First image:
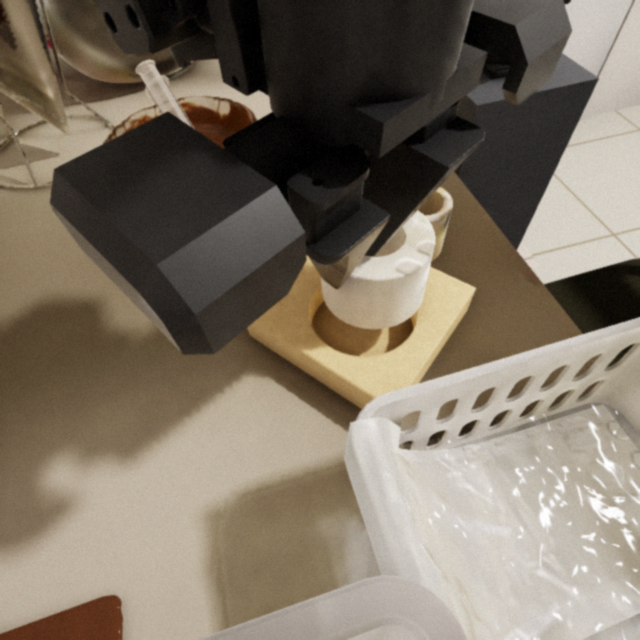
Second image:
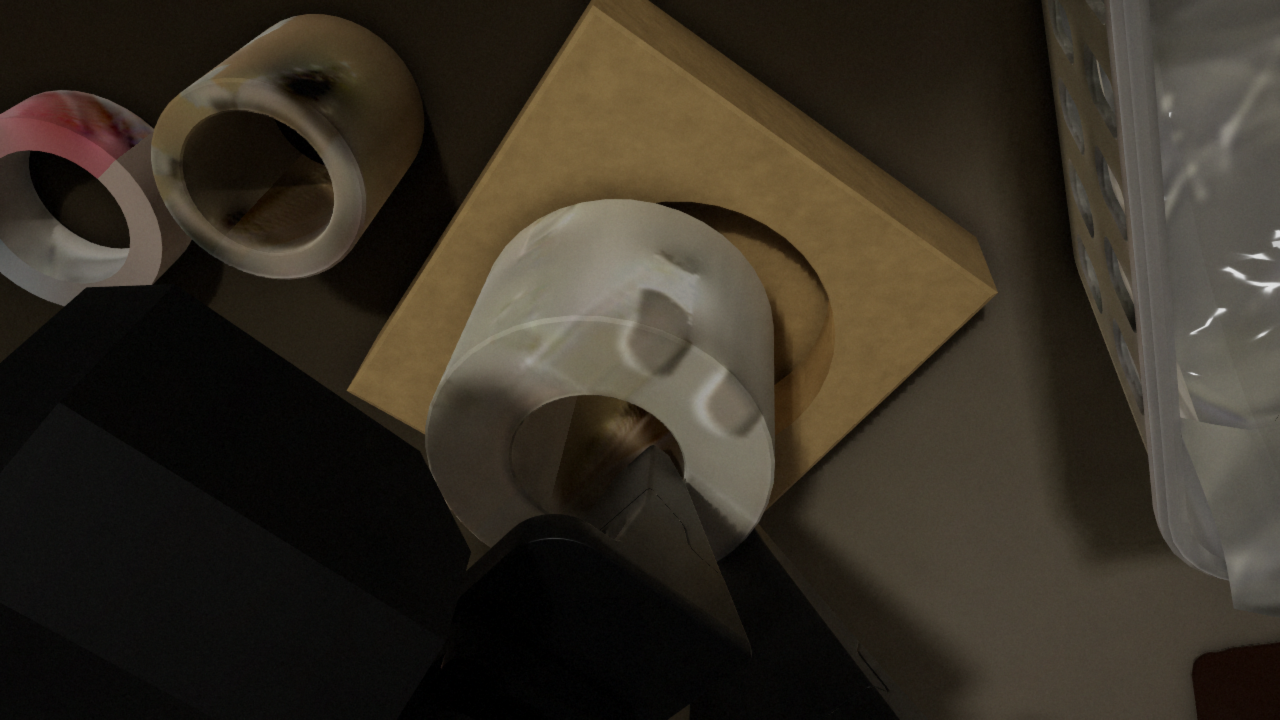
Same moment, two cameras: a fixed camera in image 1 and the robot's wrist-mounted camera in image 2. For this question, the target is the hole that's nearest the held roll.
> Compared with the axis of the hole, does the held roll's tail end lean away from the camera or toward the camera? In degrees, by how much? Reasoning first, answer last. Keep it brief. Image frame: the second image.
If it were straight, the held roll would be seen about 33° from end-on
It's seen about 34° from end-on
Its tail end leans 34 - 33 = 1° away from the camera, so its leading end points toward the camera
=> 1° away
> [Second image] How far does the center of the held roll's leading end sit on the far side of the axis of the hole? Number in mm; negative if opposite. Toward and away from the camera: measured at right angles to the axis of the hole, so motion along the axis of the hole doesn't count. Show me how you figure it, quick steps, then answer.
The second image: leading end at (625, 333), hole at (680, 341)
The first image: leading end at (372, 287), hole at (362, 309)
Let g be the gap along the axis, d the offset away from the second image's camera, and s the offset to the right in the second image
s ≈ -11.5 mm
In the second image it looks -0.3 mm out along the axis: 0.55 g + 0.84 d + 0.04 s = -0.3
In the first image it looks 5.2 mm across the axis (right is positive): -1.0 d - 0.07 s = 5.2
Solving: g = 7.0 mm, d = -4.4 mm
=> -4.4
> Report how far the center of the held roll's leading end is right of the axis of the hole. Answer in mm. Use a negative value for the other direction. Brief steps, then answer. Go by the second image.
Leading end at (625, 333), hole at (680, 341)
Gap along the axis ≈ 7.1 mm
Pushed straight in, it lands at (629, 315)
Its miss has a component of 54.6 px left
Scale that way ≈ 4.74 px/mm
Offset = 54.6 / 4.74 = 11.5 mm
=> -11.5
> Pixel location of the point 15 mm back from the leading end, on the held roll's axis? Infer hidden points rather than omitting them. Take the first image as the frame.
(373, 270)
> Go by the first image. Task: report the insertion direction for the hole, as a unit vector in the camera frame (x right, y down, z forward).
[0.06, 0.57, 0.82]
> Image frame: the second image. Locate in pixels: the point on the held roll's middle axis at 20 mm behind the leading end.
(613, 391)
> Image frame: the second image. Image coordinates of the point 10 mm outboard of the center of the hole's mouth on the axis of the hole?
(677, 367)
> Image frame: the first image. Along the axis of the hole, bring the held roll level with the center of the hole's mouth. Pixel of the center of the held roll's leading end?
(371, 294)
